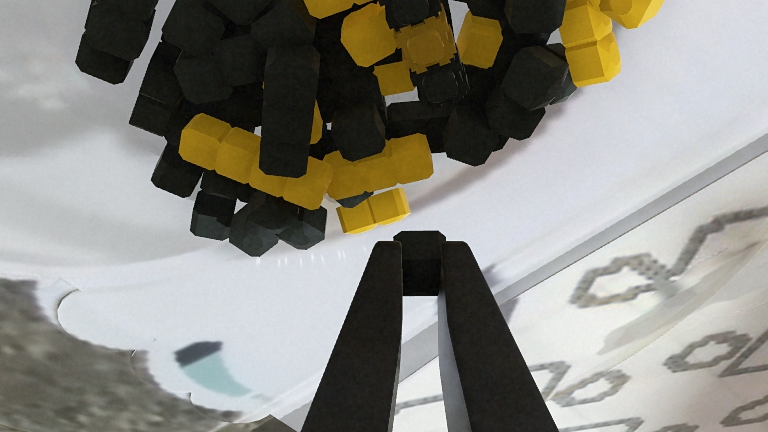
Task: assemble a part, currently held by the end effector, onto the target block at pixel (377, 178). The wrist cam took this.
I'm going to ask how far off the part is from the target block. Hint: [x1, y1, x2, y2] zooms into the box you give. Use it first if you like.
[260, 80, 540, 360]
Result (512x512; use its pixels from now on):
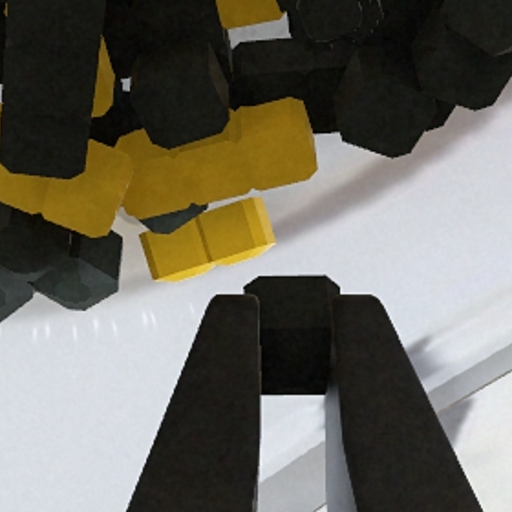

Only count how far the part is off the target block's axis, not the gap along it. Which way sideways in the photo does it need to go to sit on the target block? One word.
left

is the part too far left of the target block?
no

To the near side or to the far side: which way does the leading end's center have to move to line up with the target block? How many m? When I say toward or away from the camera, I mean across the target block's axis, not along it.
Far side, 0.0021 m

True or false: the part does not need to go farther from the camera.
False
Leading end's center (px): [290, 309]
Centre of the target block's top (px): [214, 179]
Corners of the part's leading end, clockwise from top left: [243, 275], [340, 274], [336, 342], [243, 342]
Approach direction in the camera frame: [-0.02, -0.66, 0.75]
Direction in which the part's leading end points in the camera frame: [0.00, -0.67, 0.74]

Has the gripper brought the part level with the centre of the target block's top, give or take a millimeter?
No
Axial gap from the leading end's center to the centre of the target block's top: 0.0221 m
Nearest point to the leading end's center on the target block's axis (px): [218, 330]
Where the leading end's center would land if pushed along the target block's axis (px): [277, 159]
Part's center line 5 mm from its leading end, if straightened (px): [294, 350]
